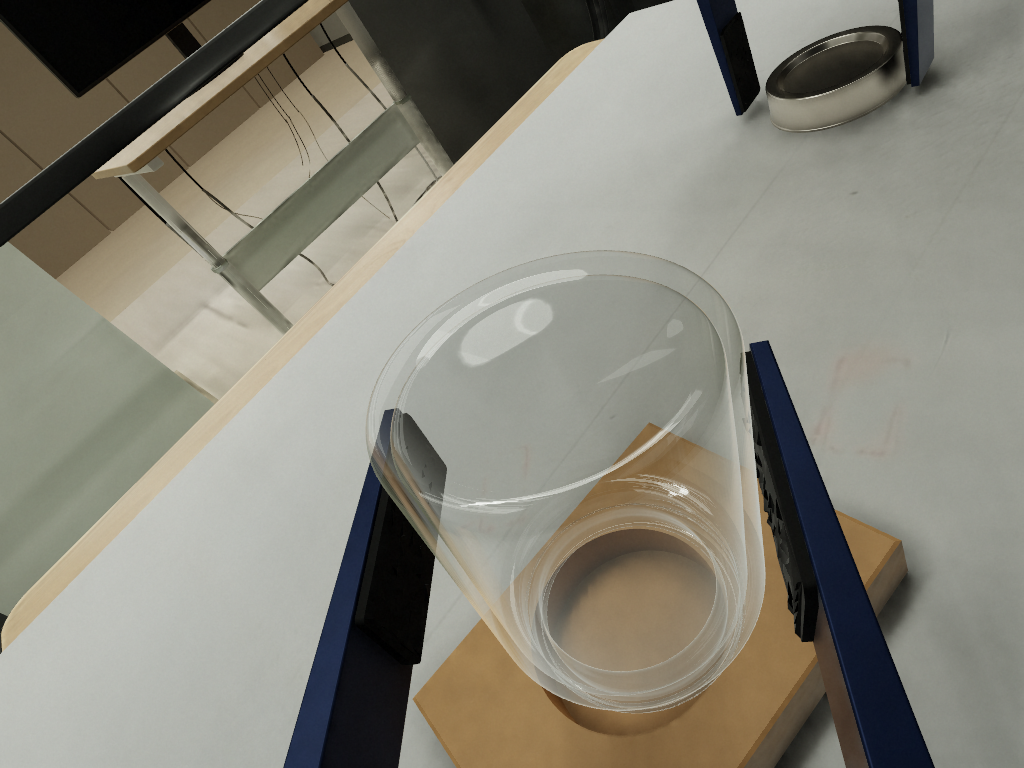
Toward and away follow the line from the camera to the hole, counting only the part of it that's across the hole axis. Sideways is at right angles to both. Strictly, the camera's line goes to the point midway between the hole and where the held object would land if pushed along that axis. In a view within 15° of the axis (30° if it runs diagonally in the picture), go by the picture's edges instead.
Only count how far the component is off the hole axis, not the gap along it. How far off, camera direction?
6.6 mm too close to the camera.
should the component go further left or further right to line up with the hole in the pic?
further left
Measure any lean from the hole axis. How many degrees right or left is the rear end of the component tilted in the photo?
10° right.
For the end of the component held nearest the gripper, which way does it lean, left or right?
right
